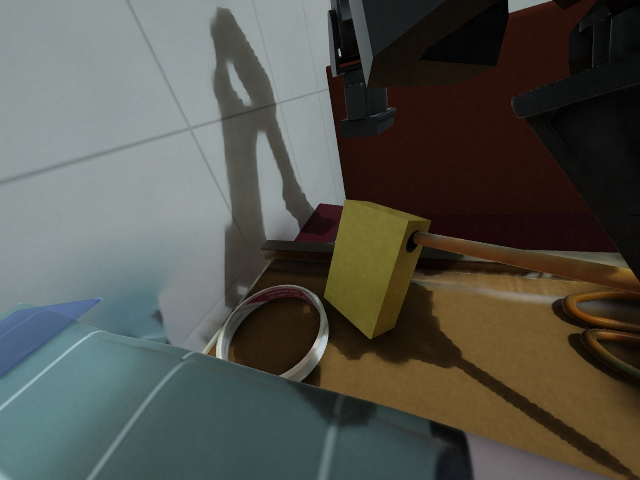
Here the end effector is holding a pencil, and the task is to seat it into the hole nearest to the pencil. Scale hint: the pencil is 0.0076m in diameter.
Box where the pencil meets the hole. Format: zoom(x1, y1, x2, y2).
zoom(400, 190, 500, 290)
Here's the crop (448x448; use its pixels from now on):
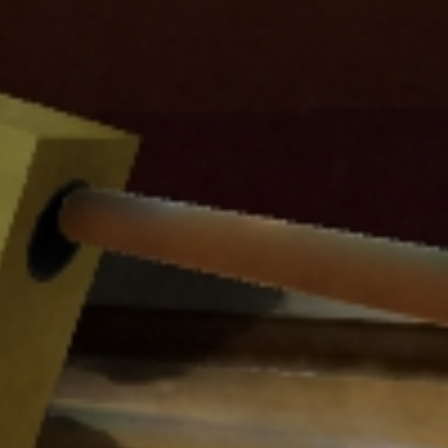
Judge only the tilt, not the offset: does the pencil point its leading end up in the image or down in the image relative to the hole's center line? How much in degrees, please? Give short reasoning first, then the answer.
Leading end at (69, 212)
30 mm back along its center line: (326, 264)
If it were straight, that would be at (311, 305)
The difference has a component of 43.7 px up in the image
At about 9.21 px/mm, that's 43.7 / 9.21 = 4.7 mm
Its tail end leans asin(4.7 / 30) = 9° that way, so its leading end points down in the image
Answer: Down, 9°
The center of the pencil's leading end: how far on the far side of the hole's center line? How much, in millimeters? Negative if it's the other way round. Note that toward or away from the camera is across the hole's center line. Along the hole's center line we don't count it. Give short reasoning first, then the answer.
Leading end at (69, 212), hole at (60, 231)
Gap along the axis ≈ 1.0 mm
Pushed straight in, it lands at (62, 209)
Its miss has a component of 7.4 px toward the camera
Scale that way ≈ 3.53 px/mm
Offset = 7.4 / 3.53 = 2.1 mm
Answer: -2.1
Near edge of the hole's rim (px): (38, 223)
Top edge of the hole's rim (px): (81, 187)
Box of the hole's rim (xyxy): [31, 186, 88, 274]
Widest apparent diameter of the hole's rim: 96 px
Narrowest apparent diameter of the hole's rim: 44 px
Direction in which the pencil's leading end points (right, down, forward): [-0.62, -0.20, 0.76]
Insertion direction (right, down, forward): [-0.58, -0.35, 0.73]
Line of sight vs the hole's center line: 64°
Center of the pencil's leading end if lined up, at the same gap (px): (66, 234)
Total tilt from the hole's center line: 9°
